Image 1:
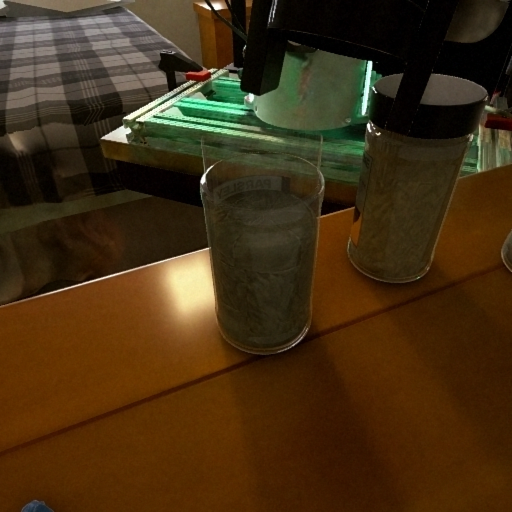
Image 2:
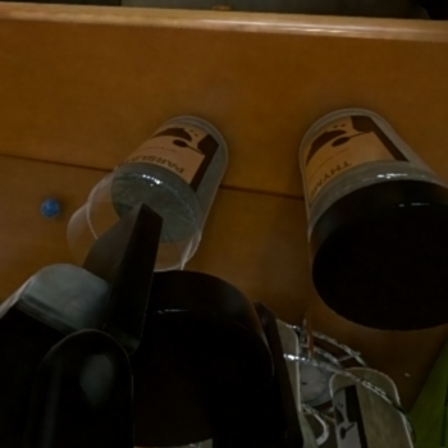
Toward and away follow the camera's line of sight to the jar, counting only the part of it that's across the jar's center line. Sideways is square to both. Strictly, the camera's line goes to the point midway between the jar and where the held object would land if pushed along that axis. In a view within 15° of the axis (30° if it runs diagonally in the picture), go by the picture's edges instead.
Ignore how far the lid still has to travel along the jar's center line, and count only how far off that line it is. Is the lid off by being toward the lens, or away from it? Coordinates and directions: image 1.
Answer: Away from the lens, 9.8 mm.
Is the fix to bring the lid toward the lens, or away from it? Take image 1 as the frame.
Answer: Toward the lens, 9.8 mm.
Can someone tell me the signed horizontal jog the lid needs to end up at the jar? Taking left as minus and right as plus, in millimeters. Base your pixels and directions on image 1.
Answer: -22.6 mm
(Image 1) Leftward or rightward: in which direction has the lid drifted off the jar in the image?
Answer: Rightward
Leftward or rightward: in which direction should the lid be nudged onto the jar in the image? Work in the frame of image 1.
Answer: Leftward
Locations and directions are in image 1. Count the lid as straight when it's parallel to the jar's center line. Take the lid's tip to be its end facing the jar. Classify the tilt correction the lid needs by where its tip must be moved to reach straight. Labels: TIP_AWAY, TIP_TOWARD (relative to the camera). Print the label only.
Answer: TIP_AWAY
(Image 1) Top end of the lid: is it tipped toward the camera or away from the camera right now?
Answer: away
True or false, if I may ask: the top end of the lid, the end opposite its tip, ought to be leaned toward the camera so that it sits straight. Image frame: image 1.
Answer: True
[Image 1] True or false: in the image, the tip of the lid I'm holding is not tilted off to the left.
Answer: False
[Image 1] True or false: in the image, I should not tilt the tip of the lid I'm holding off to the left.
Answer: True
